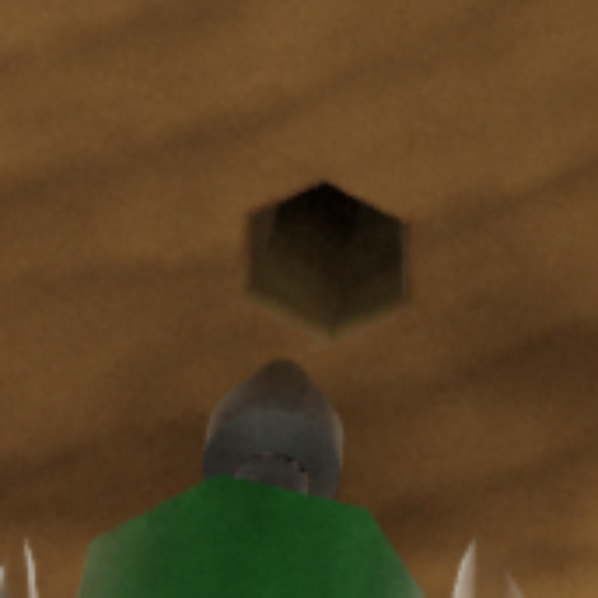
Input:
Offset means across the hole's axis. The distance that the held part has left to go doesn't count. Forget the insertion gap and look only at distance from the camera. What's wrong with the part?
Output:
Too close to the camera.

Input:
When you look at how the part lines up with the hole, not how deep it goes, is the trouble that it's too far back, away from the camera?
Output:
No

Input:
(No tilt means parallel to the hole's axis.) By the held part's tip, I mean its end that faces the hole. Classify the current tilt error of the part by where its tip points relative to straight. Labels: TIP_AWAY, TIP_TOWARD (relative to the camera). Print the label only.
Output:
TIP_AWAY

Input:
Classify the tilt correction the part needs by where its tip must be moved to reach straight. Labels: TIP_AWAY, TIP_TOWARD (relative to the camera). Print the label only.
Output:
TIP_TOWARD

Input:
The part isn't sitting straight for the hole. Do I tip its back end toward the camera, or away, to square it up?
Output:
Away

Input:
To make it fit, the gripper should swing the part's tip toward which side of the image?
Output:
Right

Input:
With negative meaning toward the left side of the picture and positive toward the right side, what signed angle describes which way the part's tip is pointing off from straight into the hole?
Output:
-4°

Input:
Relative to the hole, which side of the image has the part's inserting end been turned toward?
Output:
Left
